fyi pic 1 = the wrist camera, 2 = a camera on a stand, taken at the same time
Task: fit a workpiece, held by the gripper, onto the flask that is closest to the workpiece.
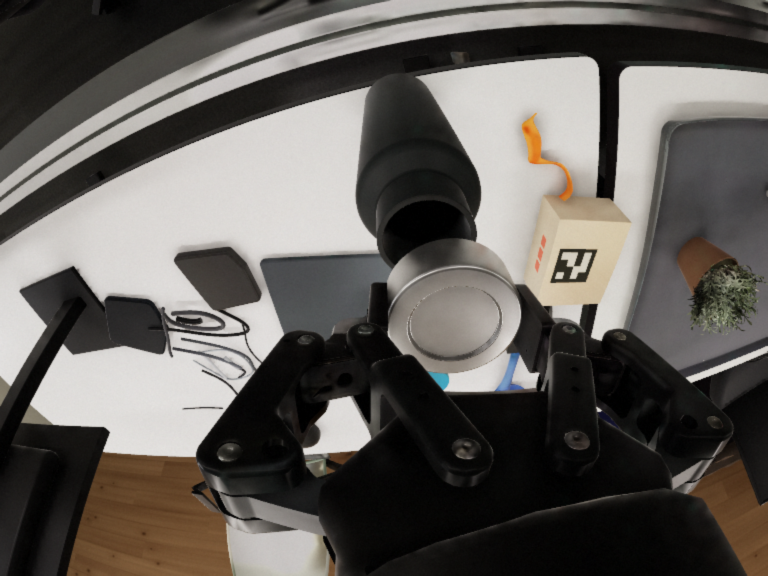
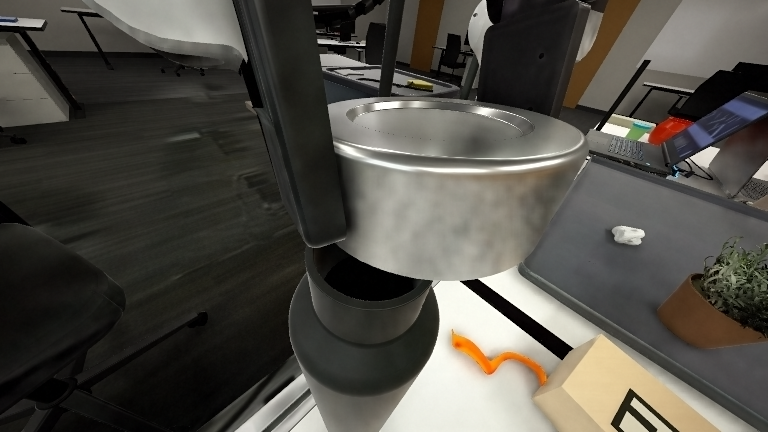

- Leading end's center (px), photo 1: [448, 294]
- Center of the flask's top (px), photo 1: [427, 240]
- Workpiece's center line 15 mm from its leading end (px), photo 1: [453, 315]
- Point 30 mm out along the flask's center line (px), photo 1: [434, 280]
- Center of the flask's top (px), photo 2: [373, 247]
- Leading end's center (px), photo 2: [422, 199]
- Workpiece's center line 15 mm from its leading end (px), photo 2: [430, 145]
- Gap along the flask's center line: 27 mm
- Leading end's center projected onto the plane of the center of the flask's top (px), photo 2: [405, 260]
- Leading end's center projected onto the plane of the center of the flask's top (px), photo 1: [440, 258]
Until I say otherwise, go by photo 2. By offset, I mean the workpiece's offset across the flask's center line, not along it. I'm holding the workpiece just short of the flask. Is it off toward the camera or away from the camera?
It's off toward the camera.
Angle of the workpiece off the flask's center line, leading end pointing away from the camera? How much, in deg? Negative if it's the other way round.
-4
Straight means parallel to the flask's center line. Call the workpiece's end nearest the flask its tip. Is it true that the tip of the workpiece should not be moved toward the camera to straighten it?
Yes
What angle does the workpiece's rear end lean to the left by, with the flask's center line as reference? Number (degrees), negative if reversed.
+5
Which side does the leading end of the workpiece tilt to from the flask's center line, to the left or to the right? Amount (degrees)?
5° right
